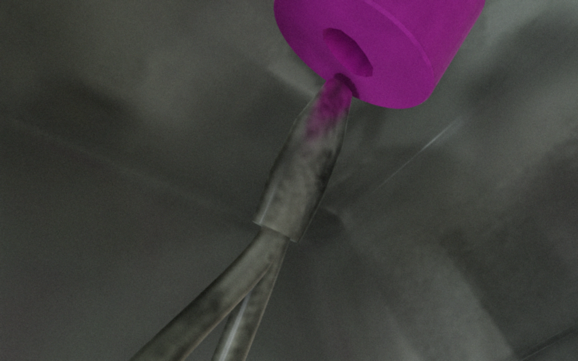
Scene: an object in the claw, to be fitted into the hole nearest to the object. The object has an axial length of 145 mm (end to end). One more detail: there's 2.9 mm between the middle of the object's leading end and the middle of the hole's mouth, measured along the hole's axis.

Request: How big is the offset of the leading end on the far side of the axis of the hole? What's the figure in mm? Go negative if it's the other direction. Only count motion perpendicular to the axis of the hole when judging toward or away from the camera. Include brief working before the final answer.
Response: Leading end at (340, 87), hole at (348, 53)
Gap along the axis ≈ 2.9 mm
Pushed straight in, it lands at (347, 77)
Its miss has a component of 19.9 px to the far side
Scale that way ≈ 2.14 px/mm
Offset = 19.9 / 2.14 = 9.3 mm
=> 9.3
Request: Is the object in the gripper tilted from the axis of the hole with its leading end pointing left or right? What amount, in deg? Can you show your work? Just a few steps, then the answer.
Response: Leading end at (340, 87)
50 mm back along its center line: (244, 305)
If it were straight, that would be at (210, 284)
The difference has a component of 39.3 px right
At about 5.01 px/mm, that's 39.3 / 5.01 = 7.8 mm
Its tail end leans asin(7.8 / 50) = 9° that way, so its leading end points left
=> 9 deg left
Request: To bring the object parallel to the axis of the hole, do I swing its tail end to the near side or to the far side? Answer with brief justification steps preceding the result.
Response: If it were straight, the object would be seen about 67° from end-on
It's seen about 65° from end-on
Its tail end leans 67 - 65 = 2° to the near side, so its leading end points to the far side
=> far side
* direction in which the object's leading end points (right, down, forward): [0.40, -0.90, 0.19]
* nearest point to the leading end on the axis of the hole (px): (340, 65)
